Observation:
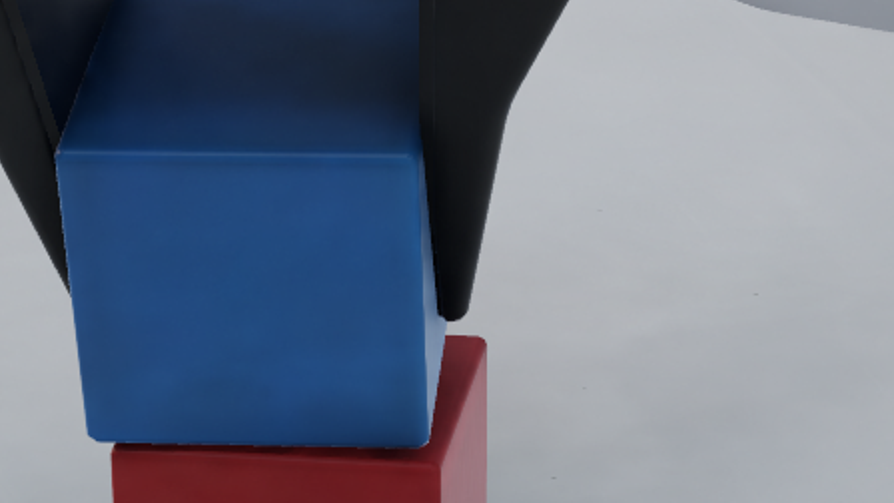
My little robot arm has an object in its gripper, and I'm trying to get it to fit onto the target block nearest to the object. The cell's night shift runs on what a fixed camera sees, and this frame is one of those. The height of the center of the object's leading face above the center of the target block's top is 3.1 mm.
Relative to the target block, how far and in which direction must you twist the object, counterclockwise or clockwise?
Twist it 4° clockwise.
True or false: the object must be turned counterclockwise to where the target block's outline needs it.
False
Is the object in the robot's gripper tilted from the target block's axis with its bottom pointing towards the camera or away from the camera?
Away
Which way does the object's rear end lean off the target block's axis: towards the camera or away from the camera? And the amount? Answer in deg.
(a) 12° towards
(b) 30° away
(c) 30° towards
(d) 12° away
a
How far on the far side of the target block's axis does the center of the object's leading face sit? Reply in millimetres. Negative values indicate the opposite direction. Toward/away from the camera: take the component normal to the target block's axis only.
+0.6
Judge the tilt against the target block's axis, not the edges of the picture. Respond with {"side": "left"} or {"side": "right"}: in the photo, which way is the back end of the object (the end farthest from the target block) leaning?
{"side": "left"}
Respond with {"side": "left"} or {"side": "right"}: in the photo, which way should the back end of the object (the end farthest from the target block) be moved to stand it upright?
{"side": "right"}
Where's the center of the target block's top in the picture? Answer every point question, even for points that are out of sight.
(306, 388)
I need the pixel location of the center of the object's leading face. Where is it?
(278, 353)
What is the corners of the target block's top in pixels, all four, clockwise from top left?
(185, 319), (490, 333), (440, 465), (105, 448)
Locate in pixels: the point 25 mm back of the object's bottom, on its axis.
(259, 105)
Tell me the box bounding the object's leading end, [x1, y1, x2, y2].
[86, 263, 456, 452]
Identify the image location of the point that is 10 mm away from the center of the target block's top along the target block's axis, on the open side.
(302, 283)
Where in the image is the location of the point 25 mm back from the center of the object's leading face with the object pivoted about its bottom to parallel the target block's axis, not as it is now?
(268, 81)
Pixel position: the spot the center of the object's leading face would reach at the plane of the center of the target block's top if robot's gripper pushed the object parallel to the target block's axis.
(279, 386)
